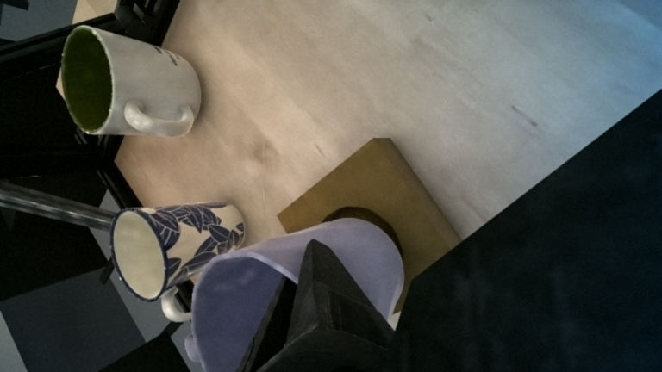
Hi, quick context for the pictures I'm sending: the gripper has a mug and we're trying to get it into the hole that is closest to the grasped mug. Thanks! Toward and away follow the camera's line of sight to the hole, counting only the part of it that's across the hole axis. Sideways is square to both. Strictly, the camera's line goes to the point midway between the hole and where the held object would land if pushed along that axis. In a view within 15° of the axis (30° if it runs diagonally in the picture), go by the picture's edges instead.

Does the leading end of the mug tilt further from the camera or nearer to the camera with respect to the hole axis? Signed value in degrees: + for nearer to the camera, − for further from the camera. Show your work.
If it were straight, the mug would be seen about 33° from end-on
It's seen about 33° from end-on
Its back end leans 33 - 33 = 0°
So: 0

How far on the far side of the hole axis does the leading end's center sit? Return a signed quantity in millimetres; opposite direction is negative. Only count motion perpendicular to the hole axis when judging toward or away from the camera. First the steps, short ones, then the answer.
Leading end at [356, 265], hole at [356, 252]
Gap along the axis ≈ 16.8 mm
Pushed straight in, it lands at [365, 256]
Its miss has a component of 4.0 px nearer to the camera
Scale that way ≈ 1.12 px/mm
Offset = 4.0 / 1.12 = 3.6 mm
So: -3.6

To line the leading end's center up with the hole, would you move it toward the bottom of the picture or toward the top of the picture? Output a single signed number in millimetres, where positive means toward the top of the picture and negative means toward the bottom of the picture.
7.0
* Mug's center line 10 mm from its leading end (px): [350, 270]
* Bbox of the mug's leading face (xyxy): [316, 218, 404, 311]
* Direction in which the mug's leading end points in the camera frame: [0.49, -0.12, 0.86]
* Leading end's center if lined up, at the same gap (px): [346, 260]
